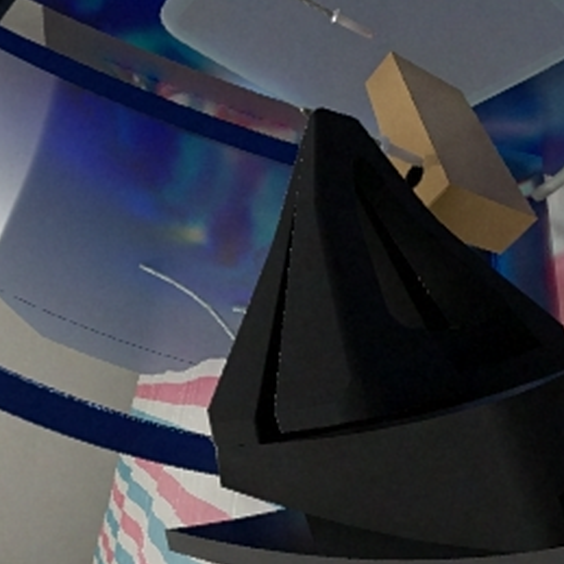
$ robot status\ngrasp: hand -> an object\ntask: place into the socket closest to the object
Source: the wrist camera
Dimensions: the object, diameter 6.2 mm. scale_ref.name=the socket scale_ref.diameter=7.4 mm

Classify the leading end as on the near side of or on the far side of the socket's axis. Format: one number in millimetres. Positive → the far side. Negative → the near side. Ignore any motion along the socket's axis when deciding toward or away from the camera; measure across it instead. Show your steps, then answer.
Leading end at (421, 162), socket at (414, 175)
Gap along the axis ≈ 2.0 mm
Pushed straight in, it lands at (426, 165)
Its miss has a component of 6.3 px to the near side
Scale that way ≈ 1.88 px/mm
Offset = 6.3 / 1.88 = 3.4 mm
Answer: -3.4
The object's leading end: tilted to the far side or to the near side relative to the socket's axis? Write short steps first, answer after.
Leading end at (421, 162)
30 mm back along its center line: (349, 131)
If it were straight, that would be at (338, 123)
The difference has a component of 10.5 px to the near side
At about 1.62 px/mm, that's 10.5 / 1.62 = 6.5 mm
Its rear end leans asin(6.5 / 30) = 13° that way, so its leading end points to the far side
Answer: far side
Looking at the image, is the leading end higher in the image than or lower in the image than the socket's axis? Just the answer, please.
higher
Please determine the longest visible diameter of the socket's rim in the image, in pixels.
24
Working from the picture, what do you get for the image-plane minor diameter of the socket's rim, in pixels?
13
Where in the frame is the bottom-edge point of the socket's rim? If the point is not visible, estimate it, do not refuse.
(409, 186)
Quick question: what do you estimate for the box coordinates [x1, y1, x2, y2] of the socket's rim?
[406, 164, 422, 186]
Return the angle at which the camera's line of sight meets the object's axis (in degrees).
43
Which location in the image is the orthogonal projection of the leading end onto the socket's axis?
(409, 173)
